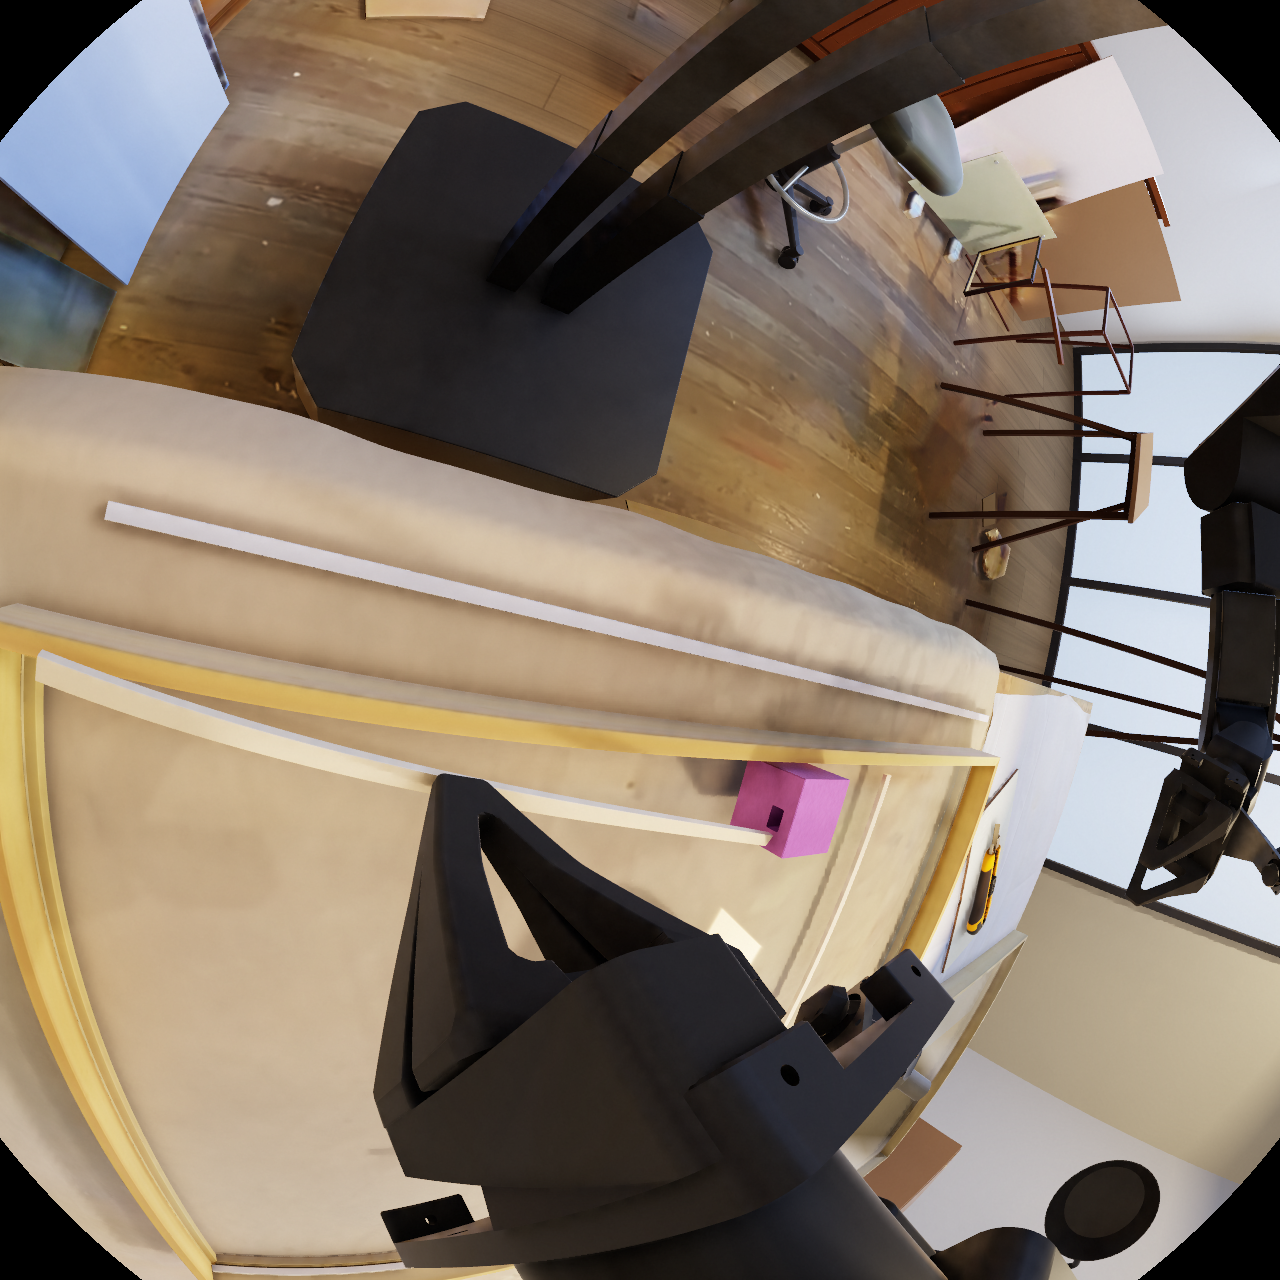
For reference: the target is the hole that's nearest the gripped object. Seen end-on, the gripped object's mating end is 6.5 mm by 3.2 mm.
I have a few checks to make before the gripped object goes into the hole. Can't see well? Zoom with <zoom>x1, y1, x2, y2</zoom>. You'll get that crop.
<zoom>700, 780, 800, 880</zoom>
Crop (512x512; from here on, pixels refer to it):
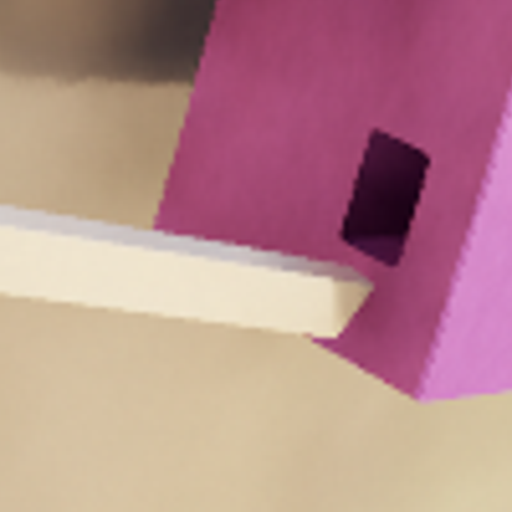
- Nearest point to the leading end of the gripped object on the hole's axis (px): (358, 199)
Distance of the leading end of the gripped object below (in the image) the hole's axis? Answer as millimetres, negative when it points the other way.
9
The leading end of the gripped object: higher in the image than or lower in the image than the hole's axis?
Lower
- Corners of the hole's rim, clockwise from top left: (371, 126), (432, 155), (397, 270), (338, 239)
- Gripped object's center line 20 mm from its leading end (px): (216, 290)
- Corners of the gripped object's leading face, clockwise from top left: (349, 263), (374, 285), (335, 340), (311, 318)
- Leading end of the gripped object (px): (342, 301)
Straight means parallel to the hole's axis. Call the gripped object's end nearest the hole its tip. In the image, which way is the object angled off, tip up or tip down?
Tip down
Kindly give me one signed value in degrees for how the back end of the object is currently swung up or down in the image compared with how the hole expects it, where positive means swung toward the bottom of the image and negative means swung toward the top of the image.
-5°
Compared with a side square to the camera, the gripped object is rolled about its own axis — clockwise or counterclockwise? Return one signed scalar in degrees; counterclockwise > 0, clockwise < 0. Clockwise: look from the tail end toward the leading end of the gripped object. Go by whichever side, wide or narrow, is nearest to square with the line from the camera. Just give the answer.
-33
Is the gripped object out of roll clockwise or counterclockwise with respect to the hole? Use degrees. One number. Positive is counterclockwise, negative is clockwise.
-14
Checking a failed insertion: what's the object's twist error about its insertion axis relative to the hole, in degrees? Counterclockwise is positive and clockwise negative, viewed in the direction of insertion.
-14°
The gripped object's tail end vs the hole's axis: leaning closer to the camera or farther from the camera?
Closer
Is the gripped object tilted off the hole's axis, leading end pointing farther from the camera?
Yes
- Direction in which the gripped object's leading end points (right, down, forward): [0.68, 0.32, 0.66]
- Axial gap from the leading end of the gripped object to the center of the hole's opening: 3 mm
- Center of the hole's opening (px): (384, 198)
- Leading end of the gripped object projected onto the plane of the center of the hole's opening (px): (368, 299)
